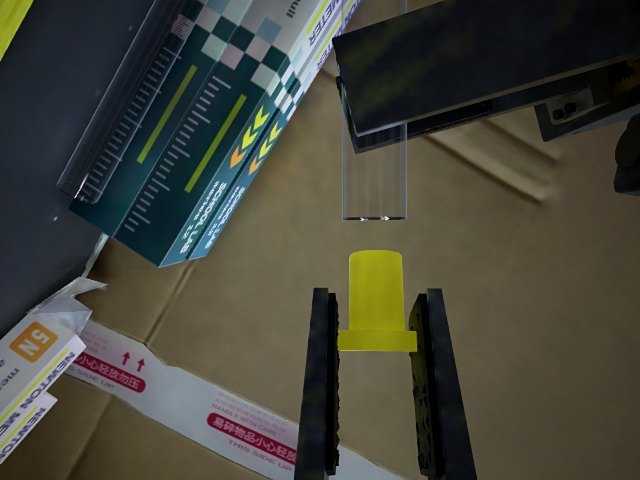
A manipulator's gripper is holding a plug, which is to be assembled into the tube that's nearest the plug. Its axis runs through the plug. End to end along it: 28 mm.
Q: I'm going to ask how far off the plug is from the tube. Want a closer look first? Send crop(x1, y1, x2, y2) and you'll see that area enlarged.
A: crop(270, 210, 450, 390)
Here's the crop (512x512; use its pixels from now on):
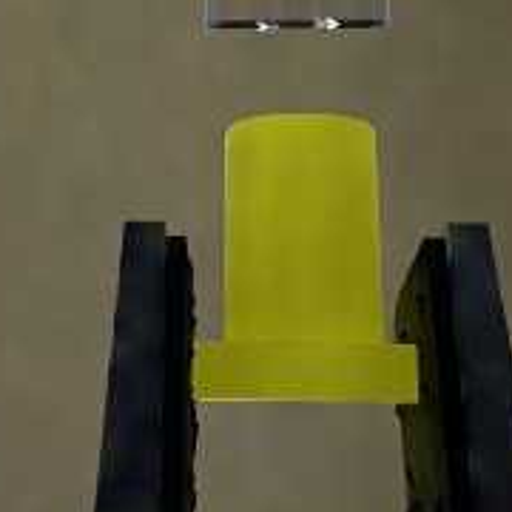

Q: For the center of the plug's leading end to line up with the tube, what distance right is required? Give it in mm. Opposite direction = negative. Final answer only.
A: -0.3

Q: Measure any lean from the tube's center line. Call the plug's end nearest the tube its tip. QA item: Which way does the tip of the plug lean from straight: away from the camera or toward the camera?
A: The tip leans 17.1° away from the camera.

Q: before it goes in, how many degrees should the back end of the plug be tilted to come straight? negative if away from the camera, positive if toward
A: -17.1°

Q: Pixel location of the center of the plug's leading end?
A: (299, 129)

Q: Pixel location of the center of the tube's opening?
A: (296, 28)

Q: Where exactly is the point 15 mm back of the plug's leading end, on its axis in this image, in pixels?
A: (302, 268)

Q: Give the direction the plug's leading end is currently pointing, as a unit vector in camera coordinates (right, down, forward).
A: [0.01, -0.97, 0.26]

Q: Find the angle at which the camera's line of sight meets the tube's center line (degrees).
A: 89.5

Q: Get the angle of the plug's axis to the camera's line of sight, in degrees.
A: 77.2

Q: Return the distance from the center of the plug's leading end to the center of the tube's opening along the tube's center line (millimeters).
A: 10.9

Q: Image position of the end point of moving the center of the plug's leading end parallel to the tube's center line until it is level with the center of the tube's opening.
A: (299, 28)

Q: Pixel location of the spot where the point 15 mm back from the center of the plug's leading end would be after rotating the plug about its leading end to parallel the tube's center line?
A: (299, 266)
